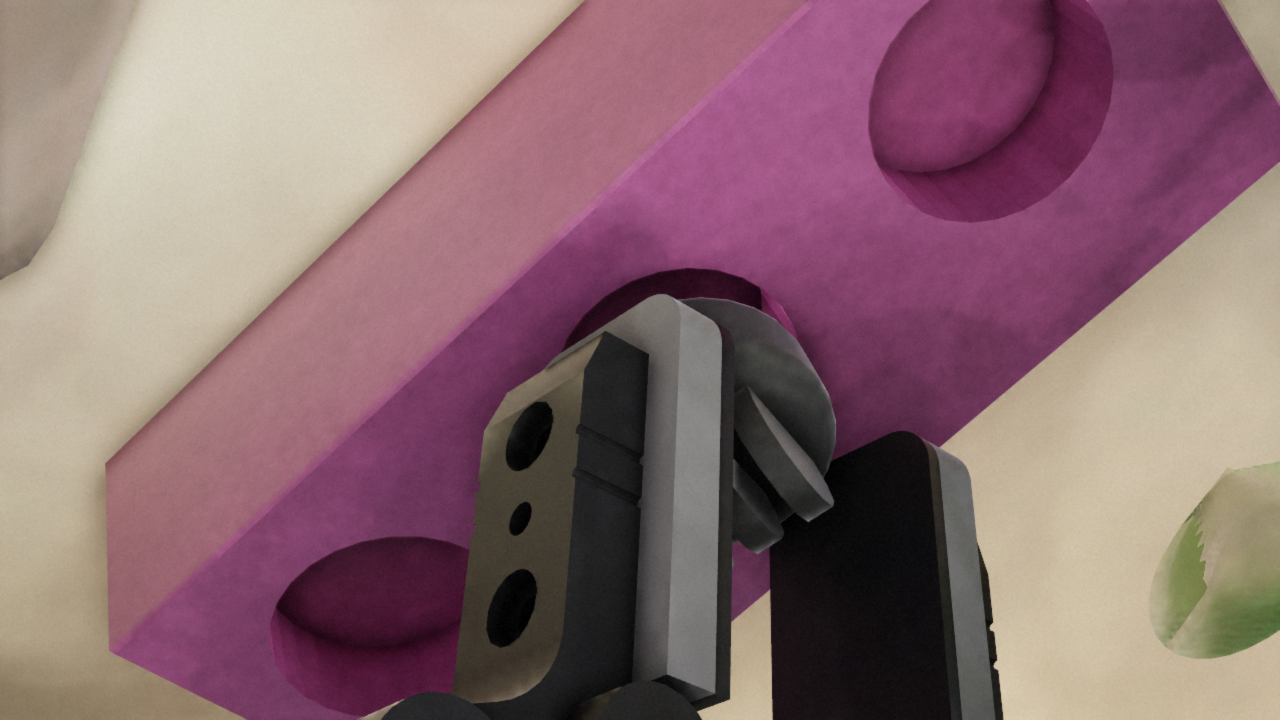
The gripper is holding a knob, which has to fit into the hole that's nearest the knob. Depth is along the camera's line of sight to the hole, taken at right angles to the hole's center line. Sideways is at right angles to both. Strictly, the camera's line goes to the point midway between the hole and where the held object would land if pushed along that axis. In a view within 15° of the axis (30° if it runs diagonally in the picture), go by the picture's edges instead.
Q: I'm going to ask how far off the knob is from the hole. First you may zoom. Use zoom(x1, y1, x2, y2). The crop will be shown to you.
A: zoom(360, 140, 890, 670)
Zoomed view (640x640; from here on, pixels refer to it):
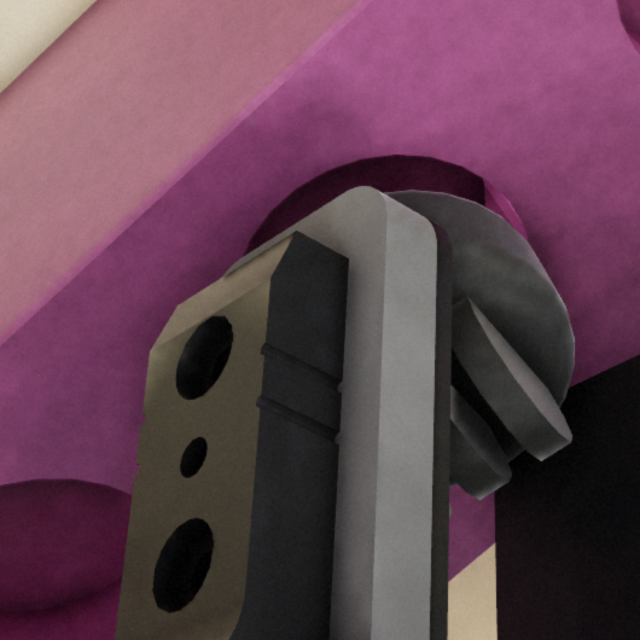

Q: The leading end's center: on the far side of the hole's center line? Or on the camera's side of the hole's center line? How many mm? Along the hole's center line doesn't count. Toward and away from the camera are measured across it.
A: 2 mm to the camera's side

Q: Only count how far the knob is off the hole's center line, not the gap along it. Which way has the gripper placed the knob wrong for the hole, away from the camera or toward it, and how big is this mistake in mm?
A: Toward the camera, 2 mm.

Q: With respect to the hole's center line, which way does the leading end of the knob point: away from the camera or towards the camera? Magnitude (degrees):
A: 1° towards

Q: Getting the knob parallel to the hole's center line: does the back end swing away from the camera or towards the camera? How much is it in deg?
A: 1° towards

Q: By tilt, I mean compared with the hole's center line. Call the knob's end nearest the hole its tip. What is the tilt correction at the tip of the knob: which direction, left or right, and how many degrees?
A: Left, 3°
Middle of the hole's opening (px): (387, 289)
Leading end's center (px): (399, 314)
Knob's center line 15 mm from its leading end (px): (449, 425)
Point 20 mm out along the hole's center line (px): (462, 423)
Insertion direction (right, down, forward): [-0.29, -0.55, 0.79]
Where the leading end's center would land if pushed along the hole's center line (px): (377, 274)
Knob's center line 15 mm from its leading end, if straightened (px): (458, 418)
